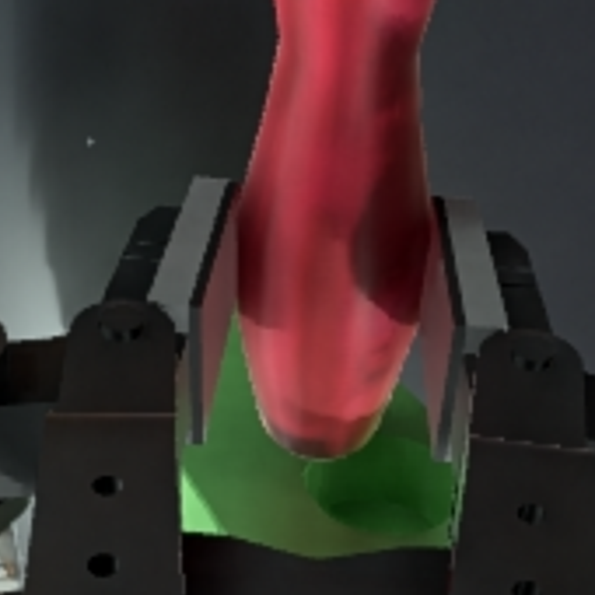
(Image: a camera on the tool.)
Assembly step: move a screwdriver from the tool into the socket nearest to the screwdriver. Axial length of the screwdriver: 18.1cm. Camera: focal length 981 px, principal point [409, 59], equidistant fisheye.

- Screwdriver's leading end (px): [318, 428]
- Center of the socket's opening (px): [384, 481]
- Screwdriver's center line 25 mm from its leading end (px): [325, 333]
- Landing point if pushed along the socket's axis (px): [316, 449]

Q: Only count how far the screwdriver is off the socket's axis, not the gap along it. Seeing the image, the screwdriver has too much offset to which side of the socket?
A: The left

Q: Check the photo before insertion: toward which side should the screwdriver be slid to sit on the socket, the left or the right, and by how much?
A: The right, 12.8 mm

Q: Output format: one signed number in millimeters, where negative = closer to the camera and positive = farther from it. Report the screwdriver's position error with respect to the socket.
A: 6.9

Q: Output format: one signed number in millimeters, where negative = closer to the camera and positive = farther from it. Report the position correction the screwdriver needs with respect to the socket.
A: -6.9

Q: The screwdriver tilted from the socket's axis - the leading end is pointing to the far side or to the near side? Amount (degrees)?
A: Far side, 14°

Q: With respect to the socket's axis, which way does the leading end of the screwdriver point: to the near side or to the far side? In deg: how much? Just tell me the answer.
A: Far side, 14°
